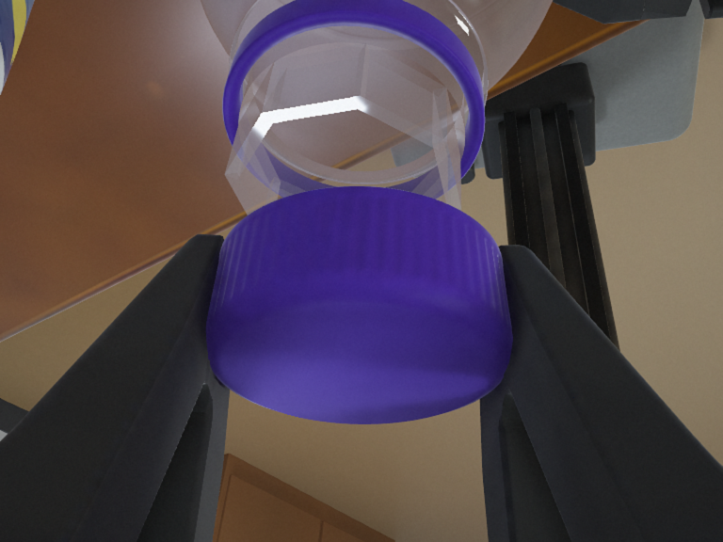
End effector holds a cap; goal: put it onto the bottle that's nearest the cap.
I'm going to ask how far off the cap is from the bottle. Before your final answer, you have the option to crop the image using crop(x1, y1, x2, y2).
crop(90, 0, 540, 450)
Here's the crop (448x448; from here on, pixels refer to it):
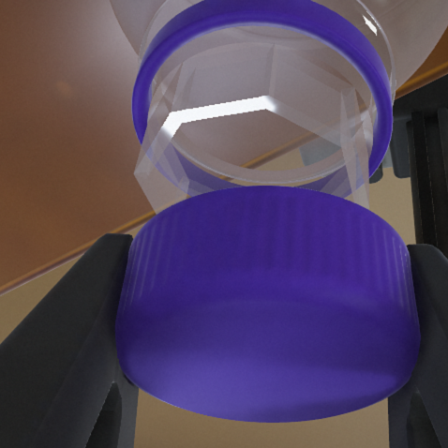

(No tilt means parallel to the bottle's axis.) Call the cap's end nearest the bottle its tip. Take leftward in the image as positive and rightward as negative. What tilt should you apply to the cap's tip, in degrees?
-3.4°

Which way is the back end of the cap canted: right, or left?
It's canted right.

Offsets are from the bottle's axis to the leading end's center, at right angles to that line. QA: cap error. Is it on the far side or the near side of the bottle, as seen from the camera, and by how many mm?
Far side, 7 mm

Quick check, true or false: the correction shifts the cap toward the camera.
True

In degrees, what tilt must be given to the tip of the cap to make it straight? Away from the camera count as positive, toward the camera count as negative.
+5.3°

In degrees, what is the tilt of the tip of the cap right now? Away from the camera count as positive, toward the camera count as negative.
-5.3°
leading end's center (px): (269, 274)
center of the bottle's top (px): (252, 191)
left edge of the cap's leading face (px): (128, 266)
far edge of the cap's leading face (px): (259, 338)
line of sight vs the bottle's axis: 45.0°

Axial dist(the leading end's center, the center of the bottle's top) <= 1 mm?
no
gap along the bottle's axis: 5 mm
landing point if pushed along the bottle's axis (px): (272, 237)
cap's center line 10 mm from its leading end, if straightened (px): (261, 354)
